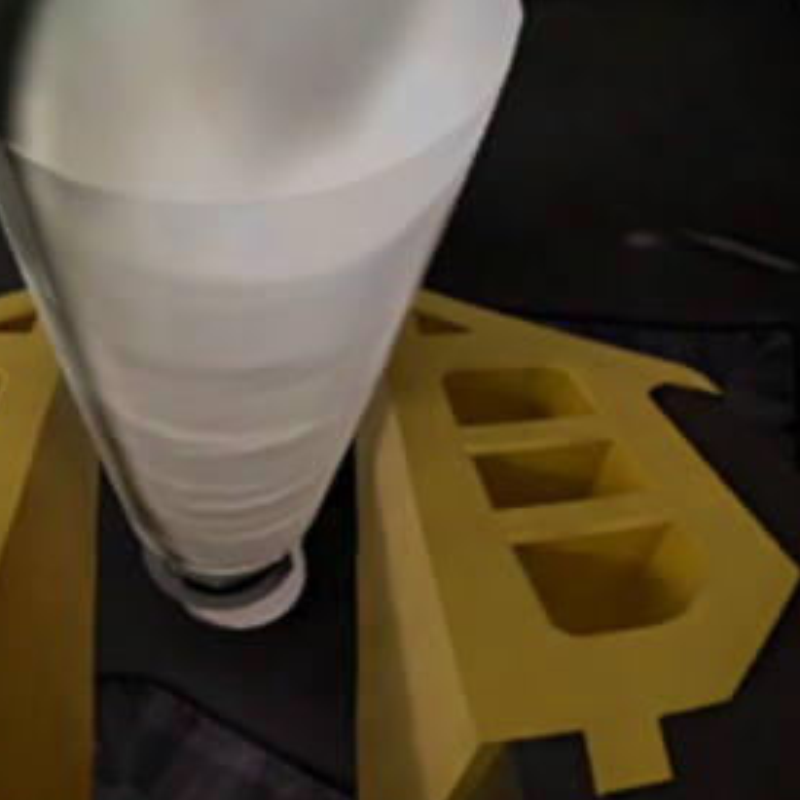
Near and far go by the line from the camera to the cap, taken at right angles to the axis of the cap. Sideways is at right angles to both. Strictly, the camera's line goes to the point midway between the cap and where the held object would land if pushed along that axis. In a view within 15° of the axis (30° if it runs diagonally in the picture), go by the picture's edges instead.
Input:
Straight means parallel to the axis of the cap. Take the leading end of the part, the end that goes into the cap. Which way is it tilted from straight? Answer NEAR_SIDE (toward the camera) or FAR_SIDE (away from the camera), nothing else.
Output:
FAR_SIDE
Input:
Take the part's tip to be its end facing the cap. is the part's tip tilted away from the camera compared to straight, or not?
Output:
yes
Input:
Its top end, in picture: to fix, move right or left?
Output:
left
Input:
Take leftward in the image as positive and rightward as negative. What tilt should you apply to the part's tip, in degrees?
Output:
-6.7°
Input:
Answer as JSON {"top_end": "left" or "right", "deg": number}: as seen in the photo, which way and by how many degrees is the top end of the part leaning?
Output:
{"top_end": "right", "deg": 6.7}
